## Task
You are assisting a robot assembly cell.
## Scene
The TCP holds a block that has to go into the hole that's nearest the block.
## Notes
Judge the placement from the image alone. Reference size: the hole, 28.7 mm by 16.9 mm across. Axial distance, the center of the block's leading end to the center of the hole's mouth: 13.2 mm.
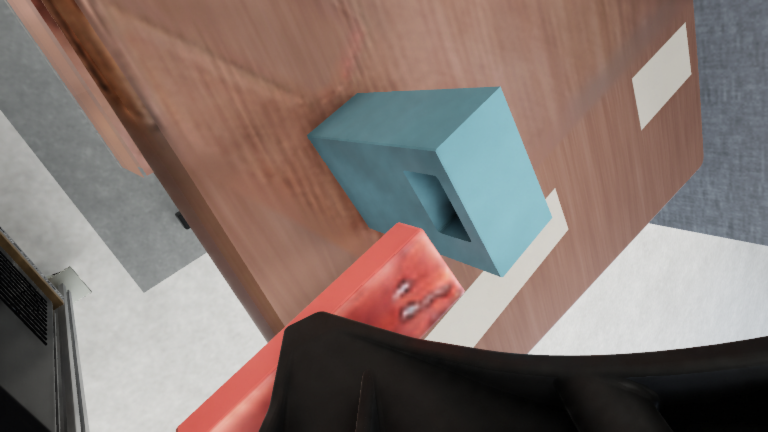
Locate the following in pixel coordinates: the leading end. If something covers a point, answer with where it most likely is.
(432, 255)

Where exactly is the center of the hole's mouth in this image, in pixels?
(437, 206)

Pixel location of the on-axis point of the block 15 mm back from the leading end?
(399, 288)

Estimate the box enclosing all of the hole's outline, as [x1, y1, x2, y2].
[402, 170, 472, 243]

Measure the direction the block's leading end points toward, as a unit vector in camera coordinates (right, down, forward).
[0.71, -0.65, 0.27]

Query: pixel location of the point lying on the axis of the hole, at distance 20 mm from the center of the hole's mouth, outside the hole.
(397, 249)

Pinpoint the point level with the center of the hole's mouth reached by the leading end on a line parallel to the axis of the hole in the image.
(458, 227)

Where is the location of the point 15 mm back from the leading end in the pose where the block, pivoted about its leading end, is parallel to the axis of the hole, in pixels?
(401, 289)

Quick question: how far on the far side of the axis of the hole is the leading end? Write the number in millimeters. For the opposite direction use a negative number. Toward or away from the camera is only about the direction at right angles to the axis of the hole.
0.8

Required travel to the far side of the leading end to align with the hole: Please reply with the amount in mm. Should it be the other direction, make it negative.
-0.8

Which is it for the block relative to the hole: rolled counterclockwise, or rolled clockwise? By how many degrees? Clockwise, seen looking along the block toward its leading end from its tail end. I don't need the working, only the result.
Counterclockwise, 8°

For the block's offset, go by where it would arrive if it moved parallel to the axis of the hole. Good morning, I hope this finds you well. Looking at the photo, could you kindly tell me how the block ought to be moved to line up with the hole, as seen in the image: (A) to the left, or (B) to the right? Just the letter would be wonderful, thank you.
A

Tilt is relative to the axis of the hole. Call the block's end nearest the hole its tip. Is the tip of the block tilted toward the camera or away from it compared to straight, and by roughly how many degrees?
Toward the camera, 3°

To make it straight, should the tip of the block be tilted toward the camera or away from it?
The tip should be tilted 3° away from the camera.

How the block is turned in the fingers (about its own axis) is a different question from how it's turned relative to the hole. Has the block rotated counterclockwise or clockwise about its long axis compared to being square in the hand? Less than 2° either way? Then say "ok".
Counterclockwise

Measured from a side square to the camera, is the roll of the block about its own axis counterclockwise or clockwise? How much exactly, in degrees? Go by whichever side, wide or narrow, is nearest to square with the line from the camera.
Clockwise, 31°

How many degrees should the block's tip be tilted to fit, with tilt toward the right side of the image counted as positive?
-3°
